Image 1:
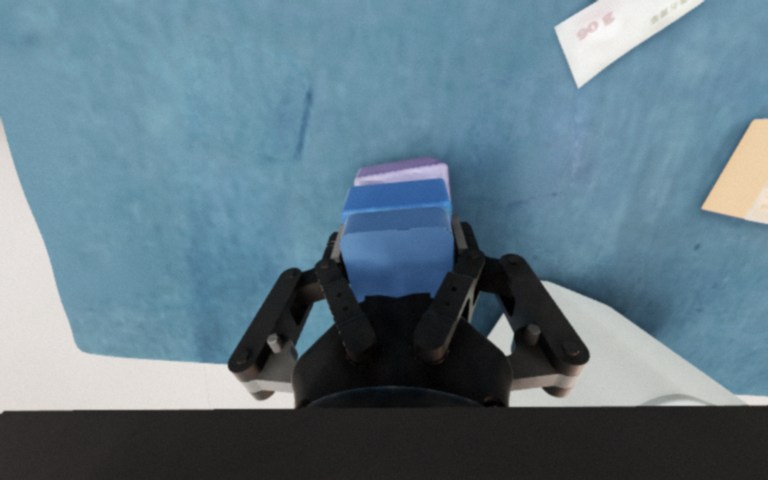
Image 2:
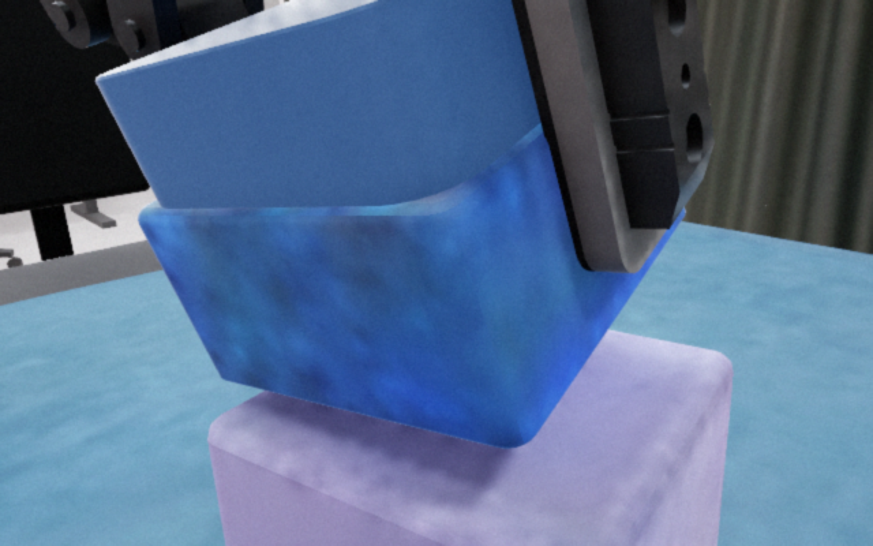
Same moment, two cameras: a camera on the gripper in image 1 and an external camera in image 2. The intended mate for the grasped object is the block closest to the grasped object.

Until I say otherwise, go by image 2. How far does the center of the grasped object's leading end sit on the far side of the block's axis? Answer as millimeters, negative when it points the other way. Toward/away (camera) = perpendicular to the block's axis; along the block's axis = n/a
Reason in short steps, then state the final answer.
Image 2: leading end at (454, 293), block at (484, 381)
Image 1: leading end at (400, 223), block at (406, 217)
Let g be the gap along the axis, d the offset away from image 2's camera, and s the offset to the right in image 2
s ≈ -4.9 mm
In image 2 it looks 15.5 mm out along the axis: 0.89 g + 0.46 d + 0.01 s = 15.5
In image 1 it looks 2.2 mm out along the axis: 0.29 g - 0.9 d - 0.33 s = 2.2
Solving: g = 15.3 mm, d = 4.3 mm
Answer: 4.3
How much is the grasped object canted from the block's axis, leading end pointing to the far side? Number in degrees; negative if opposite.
9
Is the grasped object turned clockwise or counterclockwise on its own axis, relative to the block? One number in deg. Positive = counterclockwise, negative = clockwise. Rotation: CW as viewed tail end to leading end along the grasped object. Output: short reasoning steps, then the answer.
Across its leading end, its midline runs from (331, 282) to (625, 308)
Matched to the block, that would run from (327, 285) to (627, 303)
So it's rolled about 2° clockwise
Answer: -2
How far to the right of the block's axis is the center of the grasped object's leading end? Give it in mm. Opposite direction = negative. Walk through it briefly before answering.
Leading end at (454, 293), block at (484, 381)
Gap along the axis ≈ 15.3 mm
Pushed straight on, it lands at (457, 371)
Its miss has a component of 27.1 px left
Scale that way ≈ 5.53 px/mm
Offset = 27.1 / 5.53 = 4.9 mm
Answer: -4.9
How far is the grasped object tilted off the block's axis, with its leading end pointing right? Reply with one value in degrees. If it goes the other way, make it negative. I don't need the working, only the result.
14
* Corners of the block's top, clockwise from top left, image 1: (354, 179), (447, 164), (454, 250), (370, 263)
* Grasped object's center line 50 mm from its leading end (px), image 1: (399, 270)
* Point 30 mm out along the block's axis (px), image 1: (411, 229)
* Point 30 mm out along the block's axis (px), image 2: (480, 217)
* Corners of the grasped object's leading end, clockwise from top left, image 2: (213, 378), (419, 211), (691, 209), (524, 457)
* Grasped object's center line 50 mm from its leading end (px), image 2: (358, 5)
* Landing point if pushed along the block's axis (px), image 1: (398, 217)
